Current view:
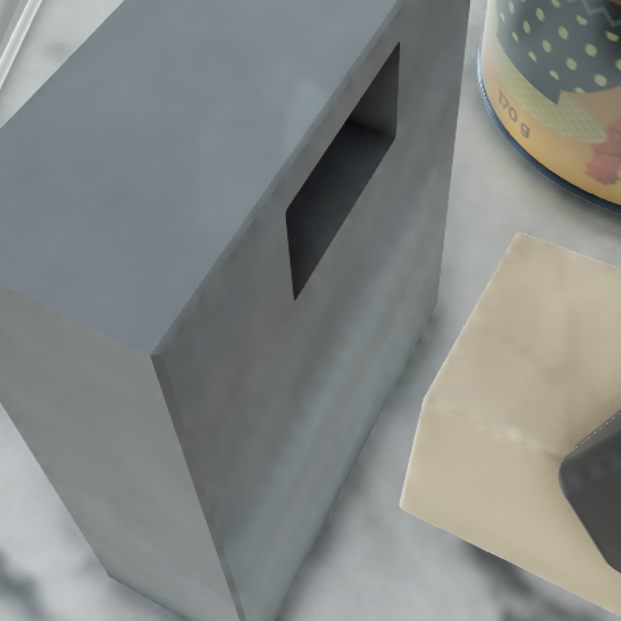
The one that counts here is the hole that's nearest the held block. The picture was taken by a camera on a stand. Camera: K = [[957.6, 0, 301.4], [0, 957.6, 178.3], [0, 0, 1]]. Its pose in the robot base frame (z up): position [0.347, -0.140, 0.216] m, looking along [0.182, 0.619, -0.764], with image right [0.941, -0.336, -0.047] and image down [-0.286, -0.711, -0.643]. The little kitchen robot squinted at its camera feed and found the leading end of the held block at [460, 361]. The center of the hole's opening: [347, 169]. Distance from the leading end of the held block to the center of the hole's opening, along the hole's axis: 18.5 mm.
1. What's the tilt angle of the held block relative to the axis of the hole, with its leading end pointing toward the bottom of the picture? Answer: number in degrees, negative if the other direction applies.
0
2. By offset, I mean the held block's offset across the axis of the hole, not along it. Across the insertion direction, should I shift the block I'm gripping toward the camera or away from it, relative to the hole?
I should shift it away from the camera.
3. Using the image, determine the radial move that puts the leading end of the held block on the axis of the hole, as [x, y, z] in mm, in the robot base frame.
[10.6, 9.7, 2.5]
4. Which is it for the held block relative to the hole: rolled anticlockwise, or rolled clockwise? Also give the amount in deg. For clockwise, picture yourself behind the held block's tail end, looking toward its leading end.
Clockwise, 15°
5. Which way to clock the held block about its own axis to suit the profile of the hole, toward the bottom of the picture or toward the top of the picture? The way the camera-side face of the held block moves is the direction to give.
Down
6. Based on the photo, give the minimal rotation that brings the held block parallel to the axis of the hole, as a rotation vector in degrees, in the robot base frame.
[0, 0, 0]
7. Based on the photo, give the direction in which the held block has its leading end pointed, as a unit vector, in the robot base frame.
[-0.67, 0.74, 0.00]
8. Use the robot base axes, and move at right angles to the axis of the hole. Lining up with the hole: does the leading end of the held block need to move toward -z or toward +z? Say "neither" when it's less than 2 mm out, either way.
+z
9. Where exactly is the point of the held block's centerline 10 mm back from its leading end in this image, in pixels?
[566, 406]
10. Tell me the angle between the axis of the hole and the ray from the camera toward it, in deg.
73°
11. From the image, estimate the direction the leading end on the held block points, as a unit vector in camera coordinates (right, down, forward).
[-0.88, -0.33, 0.33]
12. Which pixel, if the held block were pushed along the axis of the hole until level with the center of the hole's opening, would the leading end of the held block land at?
[283, 287]
